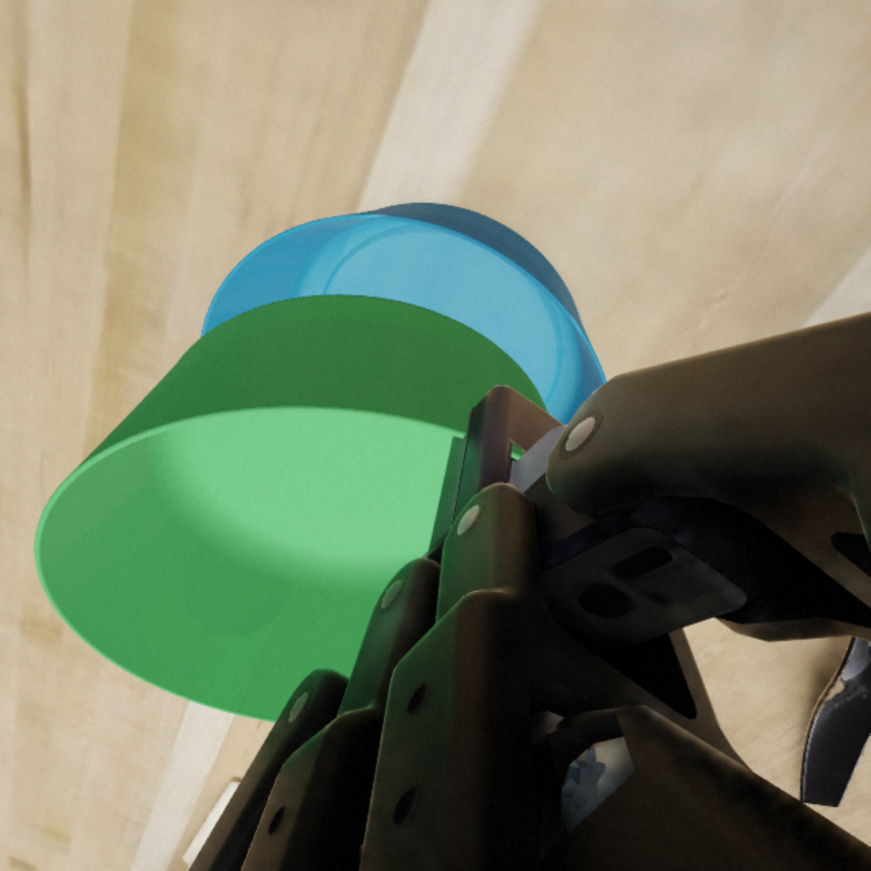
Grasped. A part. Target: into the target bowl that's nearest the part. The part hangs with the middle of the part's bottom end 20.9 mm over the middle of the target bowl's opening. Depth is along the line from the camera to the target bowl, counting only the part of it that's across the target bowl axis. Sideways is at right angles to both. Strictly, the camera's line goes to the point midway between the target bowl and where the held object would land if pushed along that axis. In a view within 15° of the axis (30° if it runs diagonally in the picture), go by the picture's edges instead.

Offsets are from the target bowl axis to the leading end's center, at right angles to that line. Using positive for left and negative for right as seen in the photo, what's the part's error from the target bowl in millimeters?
+6 mm

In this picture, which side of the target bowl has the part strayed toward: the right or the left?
It has strayed toward the left.

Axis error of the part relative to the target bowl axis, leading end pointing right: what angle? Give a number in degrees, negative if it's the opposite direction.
-16

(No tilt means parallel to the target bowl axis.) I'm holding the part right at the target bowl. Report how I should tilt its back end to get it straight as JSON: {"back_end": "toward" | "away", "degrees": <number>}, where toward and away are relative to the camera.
{"back_end": "toward", "degrees": 4}

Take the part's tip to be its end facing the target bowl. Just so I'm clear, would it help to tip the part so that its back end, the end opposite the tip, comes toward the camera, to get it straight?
Yes

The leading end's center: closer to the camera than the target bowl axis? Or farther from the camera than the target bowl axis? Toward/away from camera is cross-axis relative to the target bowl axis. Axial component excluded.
Closer

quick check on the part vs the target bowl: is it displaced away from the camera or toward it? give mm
toward the camera, 4 mm
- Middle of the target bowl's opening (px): (395, 425)
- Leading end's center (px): (359, 447)
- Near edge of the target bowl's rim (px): (492, 252)
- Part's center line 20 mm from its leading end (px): (352, 510)
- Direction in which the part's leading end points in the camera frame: [0.02, -0.72, 0.69]
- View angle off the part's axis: 47°
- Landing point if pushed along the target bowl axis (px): (384, 404)
